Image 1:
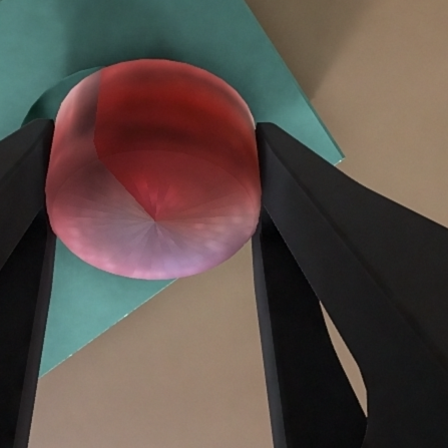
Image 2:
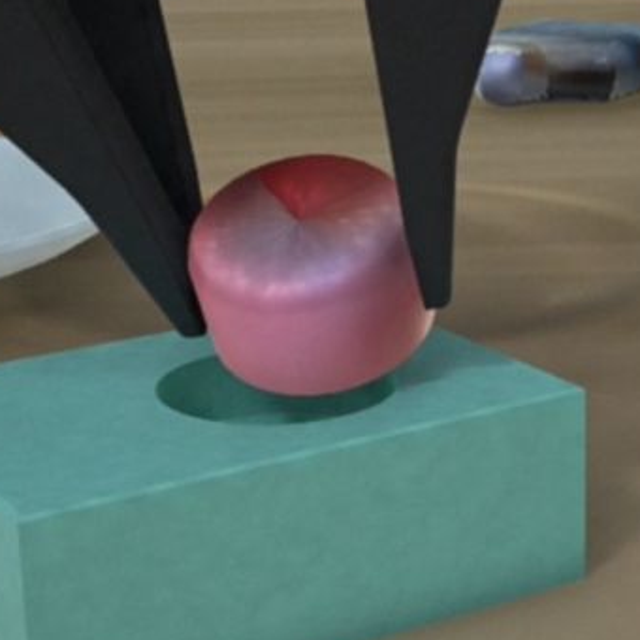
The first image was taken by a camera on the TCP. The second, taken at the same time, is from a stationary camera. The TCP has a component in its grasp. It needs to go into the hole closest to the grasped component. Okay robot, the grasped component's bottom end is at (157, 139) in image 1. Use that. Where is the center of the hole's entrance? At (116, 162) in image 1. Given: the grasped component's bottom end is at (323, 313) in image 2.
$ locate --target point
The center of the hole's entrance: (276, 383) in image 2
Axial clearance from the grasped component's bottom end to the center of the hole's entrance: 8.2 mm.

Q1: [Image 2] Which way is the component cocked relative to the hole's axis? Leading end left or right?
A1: Right

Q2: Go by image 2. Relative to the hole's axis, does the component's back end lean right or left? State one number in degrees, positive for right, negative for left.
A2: -10

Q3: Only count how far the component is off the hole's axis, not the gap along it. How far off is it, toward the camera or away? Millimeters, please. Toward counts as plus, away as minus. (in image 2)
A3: -6 mm

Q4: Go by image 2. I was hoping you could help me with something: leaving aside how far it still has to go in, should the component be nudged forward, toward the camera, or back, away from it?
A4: forward
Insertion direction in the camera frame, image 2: [0.02, 0.96, 0.27]
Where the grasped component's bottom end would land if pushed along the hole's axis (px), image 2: (325, 369)
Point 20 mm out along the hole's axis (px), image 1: (126, 207)
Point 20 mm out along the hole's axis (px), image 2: (271, 244)
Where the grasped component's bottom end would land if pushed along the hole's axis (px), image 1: (151, 124)
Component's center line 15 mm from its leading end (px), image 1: (156, 210)

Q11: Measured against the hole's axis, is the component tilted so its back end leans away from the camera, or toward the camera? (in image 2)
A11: Toward
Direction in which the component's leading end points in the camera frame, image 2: [0.17, 0.74, 0.66]

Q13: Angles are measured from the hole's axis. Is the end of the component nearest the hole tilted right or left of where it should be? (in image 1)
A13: right
